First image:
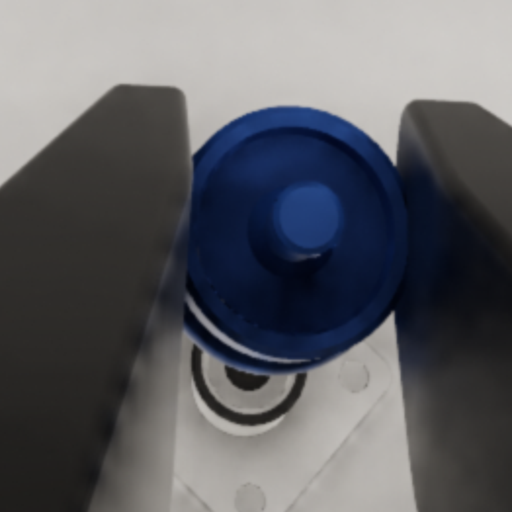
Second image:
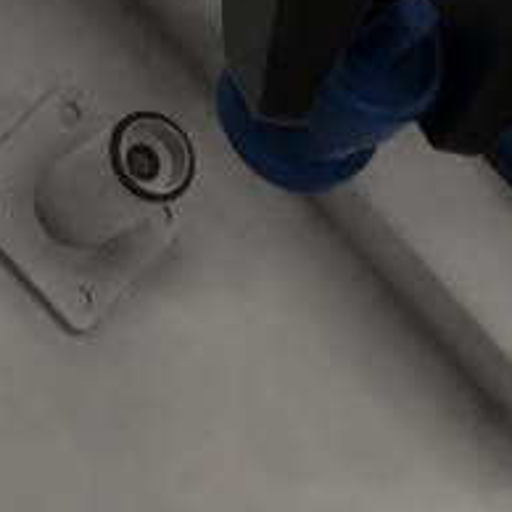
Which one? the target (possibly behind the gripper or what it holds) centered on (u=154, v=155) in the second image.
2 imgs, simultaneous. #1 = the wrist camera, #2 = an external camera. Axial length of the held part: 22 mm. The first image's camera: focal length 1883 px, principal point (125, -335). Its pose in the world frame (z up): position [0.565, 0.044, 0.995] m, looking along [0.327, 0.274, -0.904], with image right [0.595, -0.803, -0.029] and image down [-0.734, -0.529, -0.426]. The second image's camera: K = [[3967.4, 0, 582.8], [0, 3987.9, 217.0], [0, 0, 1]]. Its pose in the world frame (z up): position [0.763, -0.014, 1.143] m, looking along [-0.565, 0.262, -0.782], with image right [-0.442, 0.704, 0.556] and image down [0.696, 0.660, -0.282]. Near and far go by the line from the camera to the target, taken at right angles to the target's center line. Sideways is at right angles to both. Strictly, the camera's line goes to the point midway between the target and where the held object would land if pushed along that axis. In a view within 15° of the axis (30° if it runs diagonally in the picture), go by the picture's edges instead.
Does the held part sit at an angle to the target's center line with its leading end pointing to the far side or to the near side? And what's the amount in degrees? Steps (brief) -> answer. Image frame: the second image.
If it were straight, the held part would be seen about 36° from end-on
It's seen about 36° from end-on
Its back end leans 36 - 36 = 0°
Final answer: 0°
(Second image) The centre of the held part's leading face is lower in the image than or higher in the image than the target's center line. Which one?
lower
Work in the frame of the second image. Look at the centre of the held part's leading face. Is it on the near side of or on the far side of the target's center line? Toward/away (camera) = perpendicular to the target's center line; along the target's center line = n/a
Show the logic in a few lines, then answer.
Leading end at (292, 114), target at (154, 155)
Gap along the axis ≈ 24.9 mm
Pushed straight on, it lands at (150, 201)
Its miss has a component of 28.1 px to the near side
Scale that way ≈ 9.56 px/mm
Offset = 28.1 / 9.56 = 2.9 mm
Final answer: near side
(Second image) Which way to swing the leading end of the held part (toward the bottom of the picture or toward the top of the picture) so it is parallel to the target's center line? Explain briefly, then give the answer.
Leading end at (292, 114)
20 mm back along its center line: (407, 20)
If it were straight, that would be at (418, 37)
The difference has a component of 20.4 px toward the top of the picture
At about 12.77 px/mm, that's 20.4 / 12.77 = 1.6 mm
Its back end leans asin(1.6 / 20) = 5° that way, so its leading end points toward the bottom of the picture
Final answer: up
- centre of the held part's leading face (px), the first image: (270, 250)
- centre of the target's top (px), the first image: (249, 362)
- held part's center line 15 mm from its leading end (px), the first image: (294, 228)
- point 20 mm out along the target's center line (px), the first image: (259, 333)
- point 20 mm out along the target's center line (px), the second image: (267, 84)
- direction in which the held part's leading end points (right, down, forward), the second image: [-0.51, 0.35, 0.79]
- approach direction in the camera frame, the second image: [-0.56, 0.28, 0.78]
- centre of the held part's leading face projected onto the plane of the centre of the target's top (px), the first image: (256, 299)
